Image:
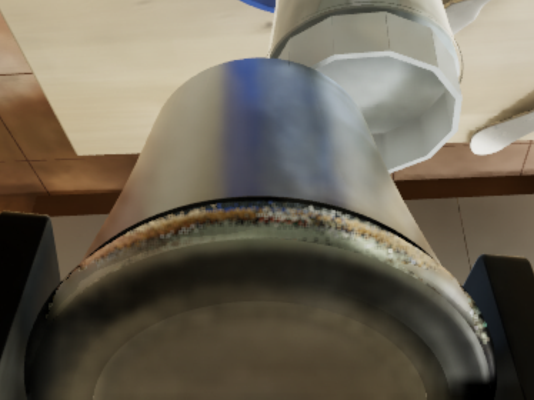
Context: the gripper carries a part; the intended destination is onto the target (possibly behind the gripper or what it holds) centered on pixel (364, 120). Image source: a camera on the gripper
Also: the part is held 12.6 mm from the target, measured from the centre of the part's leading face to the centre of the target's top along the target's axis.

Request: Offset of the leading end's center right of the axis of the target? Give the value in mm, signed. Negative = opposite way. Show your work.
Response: Leading end at (260, 157), target at (364, 120)
Gap along the axis ≈ 12.6 mm
Pushed straight on, it lands at (262, 113)
Its miss has a component of 101.2 px left
Scale that way ≈ 4.37 px/mm
Offset = 101.2 / 4.37 = 23.2 mm
Final answer: -23.2
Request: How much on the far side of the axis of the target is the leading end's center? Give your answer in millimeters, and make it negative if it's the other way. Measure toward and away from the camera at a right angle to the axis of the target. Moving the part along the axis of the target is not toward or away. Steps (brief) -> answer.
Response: Leading end at (260, 157), target at (364, 120)
Gap along the axis ≈ 12.6 mm
Pushed straight on, it lands at (262, 113)
Its miss has a component of 7.3 px toward the camera
Scale that way ≈ 2.86 px/mm
Offset = 7.3 / 2.86 = 2.6 mm
Final answer: -2.6
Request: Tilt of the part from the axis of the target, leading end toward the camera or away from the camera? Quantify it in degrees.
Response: Away, 19°
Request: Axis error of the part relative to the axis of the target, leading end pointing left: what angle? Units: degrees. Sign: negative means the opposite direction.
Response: +4
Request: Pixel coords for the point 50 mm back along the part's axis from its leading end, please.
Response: (259, 341)
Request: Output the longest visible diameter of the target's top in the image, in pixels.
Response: 193 px
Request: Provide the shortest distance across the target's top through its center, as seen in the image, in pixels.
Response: 123 px
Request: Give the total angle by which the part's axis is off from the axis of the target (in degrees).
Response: 19°
